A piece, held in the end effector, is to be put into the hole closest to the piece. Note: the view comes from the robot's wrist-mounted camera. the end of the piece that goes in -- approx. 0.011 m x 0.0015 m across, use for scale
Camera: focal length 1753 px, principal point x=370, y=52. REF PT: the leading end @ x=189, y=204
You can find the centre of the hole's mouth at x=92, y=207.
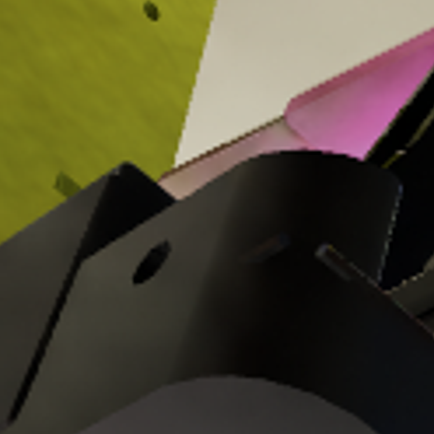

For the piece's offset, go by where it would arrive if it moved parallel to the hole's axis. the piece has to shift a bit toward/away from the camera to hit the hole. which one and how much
toward, 2 mm

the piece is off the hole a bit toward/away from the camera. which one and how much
away, 2 mm

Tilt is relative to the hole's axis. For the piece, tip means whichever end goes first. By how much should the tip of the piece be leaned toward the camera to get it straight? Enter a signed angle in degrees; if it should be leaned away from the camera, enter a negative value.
12.3°

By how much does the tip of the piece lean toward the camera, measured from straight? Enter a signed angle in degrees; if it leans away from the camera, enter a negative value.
-12.3°

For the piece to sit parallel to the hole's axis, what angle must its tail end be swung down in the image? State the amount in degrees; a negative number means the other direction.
-2.4

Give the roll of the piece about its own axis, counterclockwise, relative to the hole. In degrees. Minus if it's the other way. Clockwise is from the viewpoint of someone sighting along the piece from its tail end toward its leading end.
-3.4
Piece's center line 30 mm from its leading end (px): x=347, y=131
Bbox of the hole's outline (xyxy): [53, 169, 129, 245]
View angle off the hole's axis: 51.2 degrees
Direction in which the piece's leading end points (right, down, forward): [-0.68, 0.34, 0.65]
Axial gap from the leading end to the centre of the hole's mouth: 12 mm
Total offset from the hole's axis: 6 mm
